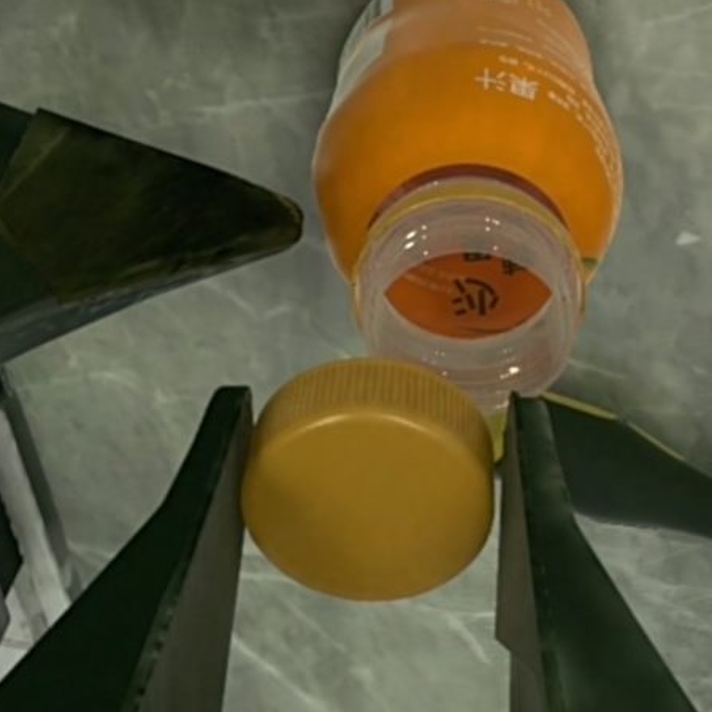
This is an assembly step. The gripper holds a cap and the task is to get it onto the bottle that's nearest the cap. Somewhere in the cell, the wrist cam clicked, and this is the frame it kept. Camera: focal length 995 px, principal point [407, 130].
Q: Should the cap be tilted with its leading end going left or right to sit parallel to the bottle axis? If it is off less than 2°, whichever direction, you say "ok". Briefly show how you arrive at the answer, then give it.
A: Leading end at [372, 455]
10 mm back along its center line: [368, 500]
If it were straight, that would be at [367, 501]
The difference has a component of 1.1 px right
At about 6.35 px/mm, that's 1.1 / 6.35 = 0.2 mm
Its tail end leans asin(0.2 / 10) = 1° that way, so its leading end points left
Answer: ok
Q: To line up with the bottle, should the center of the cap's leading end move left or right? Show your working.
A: Leading end at [372, 455], bottle at [468, 334]
Gap along the axis ≈ 6.2 mm
Pushed straight on, it lands at [375, 429]
Its miss has a component of 87.5 px left
Scale that way ≈ 5.98 px/mm
Offset = 87.5 / 5.98 = 14.6 mm
Answer: Right
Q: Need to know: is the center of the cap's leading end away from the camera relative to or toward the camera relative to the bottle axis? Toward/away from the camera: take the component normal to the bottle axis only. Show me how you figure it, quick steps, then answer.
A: Leading end at [372, 455], bottle at [468, 334]
Gap along the axis ≈ 6.2 mm
Pushed straight on, it lands at [375, 429]
Its miss has a component of 100.6 px away from the camera
Scale that way ≈ 4.76 px/mm
Offset = 100.6 / 4.76 = 21.1 mm
Answer: Away
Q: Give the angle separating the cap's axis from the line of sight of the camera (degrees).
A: 42
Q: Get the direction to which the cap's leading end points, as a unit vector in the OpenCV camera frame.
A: [0.03, -0.41, 0.91]
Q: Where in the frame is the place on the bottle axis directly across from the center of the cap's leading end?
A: [468, 359]
